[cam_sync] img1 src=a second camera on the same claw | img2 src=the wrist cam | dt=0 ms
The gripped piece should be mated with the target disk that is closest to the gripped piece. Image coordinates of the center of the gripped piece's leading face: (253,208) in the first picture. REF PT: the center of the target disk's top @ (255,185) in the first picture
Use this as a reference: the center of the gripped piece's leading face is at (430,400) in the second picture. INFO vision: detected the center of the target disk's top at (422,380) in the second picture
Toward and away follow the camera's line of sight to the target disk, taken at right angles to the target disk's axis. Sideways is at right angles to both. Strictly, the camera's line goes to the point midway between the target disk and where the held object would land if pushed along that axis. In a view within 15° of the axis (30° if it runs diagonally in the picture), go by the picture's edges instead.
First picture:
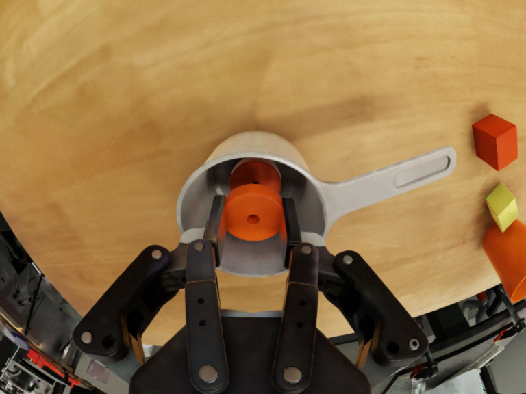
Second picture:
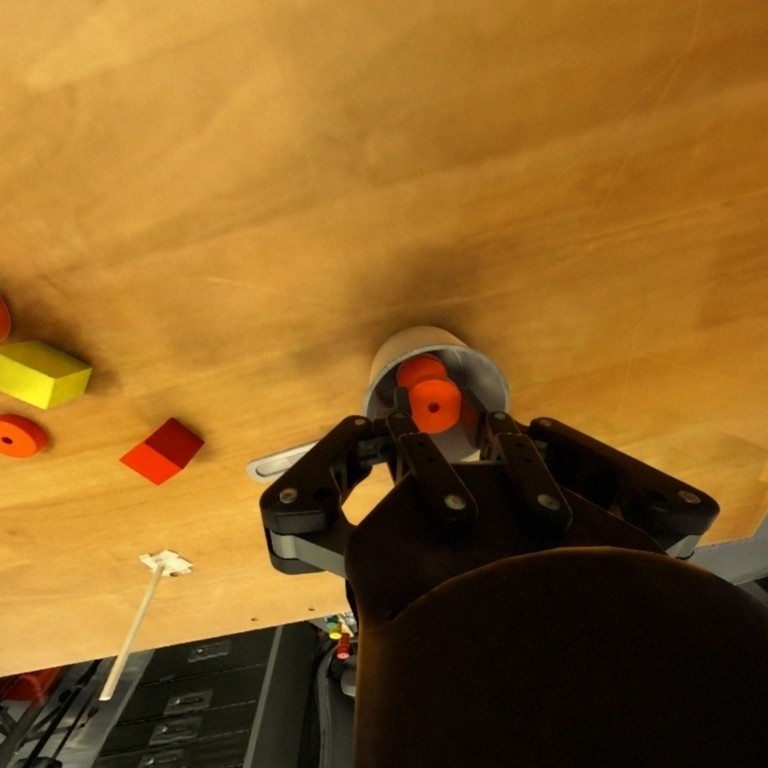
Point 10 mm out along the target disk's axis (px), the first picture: (254,192)
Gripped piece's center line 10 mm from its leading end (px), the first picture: (253,219)
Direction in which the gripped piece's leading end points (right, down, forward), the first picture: [-0.01, -0.59, 0.81]
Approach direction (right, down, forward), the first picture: [0.02, -0.52, 0.86]
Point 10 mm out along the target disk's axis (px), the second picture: (425,387)
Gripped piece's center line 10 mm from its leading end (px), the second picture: (433,407)
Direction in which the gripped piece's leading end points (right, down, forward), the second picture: [-0.02, -0.37, 0.93]
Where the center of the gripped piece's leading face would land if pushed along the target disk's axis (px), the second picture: (422,380)
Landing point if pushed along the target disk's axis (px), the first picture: (255,185)
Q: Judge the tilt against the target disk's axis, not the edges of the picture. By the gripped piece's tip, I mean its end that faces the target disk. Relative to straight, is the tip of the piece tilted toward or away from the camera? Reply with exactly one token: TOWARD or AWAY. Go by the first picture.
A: TOWARD
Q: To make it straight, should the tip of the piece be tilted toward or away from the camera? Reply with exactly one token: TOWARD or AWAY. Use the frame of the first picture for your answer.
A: AWAY
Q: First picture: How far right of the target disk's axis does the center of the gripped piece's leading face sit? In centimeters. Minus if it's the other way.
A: 0.02
